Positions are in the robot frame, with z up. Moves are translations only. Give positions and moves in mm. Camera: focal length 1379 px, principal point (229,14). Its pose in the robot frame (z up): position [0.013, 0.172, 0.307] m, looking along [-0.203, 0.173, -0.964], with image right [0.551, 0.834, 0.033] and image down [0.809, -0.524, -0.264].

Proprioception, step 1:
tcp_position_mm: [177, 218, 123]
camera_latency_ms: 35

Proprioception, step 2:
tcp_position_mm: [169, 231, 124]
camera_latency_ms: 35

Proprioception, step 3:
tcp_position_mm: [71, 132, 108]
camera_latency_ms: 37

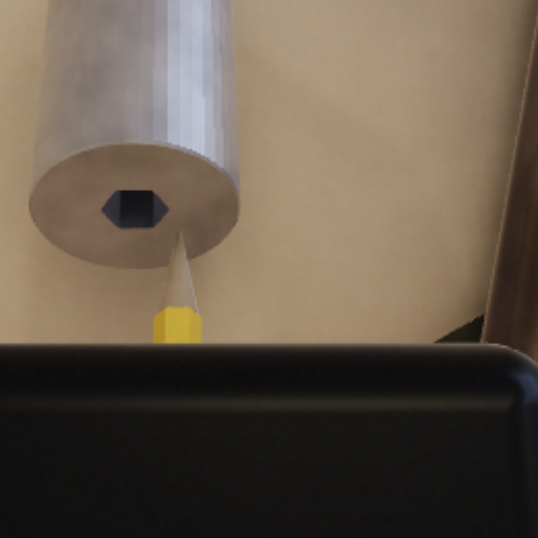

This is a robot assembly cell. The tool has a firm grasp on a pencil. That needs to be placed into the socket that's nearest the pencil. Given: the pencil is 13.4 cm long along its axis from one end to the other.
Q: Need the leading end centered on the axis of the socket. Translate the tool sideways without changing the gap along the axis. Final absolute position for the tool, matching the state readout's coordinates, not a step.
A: [68, 124, 105]

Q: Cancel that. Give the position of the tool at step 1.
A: [177, 218, 123]

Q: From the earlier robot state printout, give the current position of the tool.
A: [71, 132, 108]
